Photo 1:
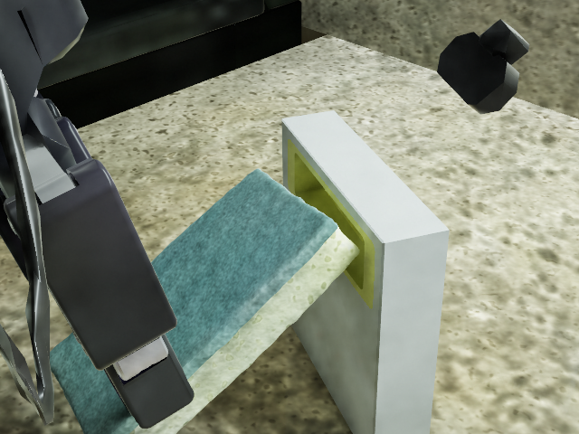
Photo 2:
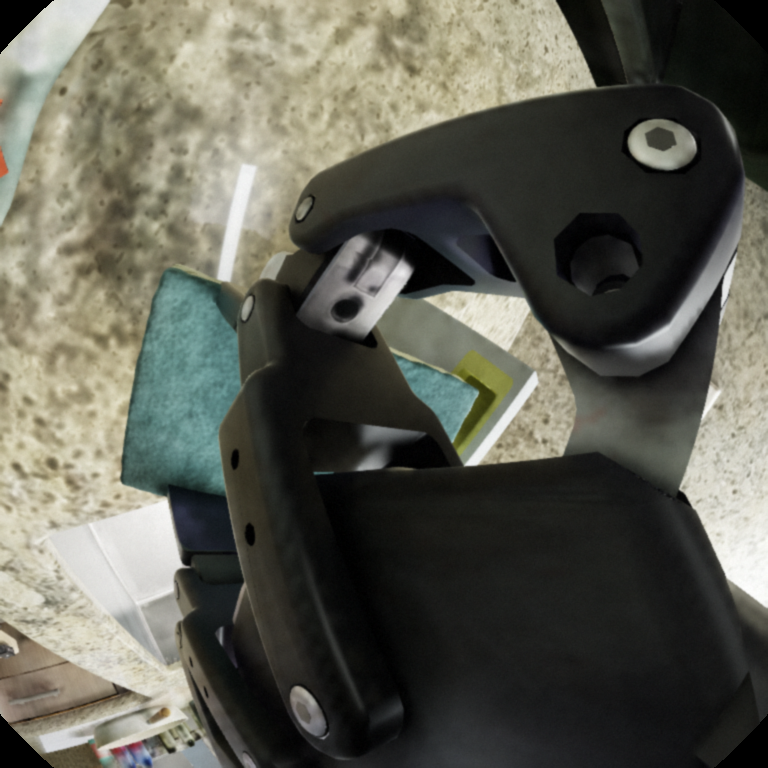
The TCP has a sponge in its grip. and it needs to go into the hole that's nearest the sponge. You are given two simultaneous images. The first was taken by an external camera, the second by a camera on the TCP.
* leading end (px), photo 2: (431, 458)
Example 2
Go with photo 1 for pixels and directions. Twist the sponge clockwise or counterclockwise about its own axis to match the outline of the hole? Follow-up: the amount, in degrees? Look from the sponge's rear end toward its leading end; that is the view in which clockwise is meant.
8.1° clockwise
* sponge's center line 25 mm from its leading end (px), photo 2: (381, 446)
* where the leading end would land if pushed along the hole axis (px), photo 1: (327, 202)
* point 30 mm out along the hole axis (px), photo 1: (253, 230)
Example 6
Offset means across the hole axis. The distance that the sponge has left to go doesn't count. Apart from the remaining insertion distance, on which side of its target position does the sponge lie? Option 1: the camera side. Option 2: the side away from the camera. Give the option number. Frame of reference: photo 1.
1
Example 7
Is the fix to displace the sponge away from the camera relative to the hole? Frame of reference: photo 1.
Yes
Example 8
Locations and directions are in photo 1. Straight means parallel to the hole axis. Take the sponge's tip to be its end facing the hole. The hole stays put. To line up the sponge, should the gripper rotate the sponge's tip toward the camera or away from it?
Rotate the tip 7.2° away from the camera.
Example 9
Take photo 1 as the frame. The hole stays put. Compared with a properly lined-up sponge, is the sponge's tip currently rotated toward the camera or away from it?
The tip is rotated 7.2° toward the camera.
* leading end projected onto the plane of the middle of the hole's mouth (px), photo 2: (438, 458)
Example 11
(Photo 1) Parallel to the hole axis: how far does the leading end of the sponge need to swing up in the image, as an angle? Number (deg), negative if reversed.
-31.8
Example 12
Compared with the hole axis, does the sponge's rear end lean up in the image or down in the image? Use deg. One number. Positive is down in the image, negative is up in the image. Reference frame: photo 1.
31.8
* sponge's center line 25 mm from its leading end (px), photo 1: (259, 249)
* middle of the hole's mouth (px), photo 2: (428, 445)
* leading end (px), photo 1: (307, 205)
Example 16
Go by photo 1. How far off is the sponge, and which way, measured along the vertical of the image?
6 mm toward the top
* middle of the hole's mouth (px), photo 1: (326, 216)
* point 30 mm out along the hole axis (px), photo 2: (400, 441)
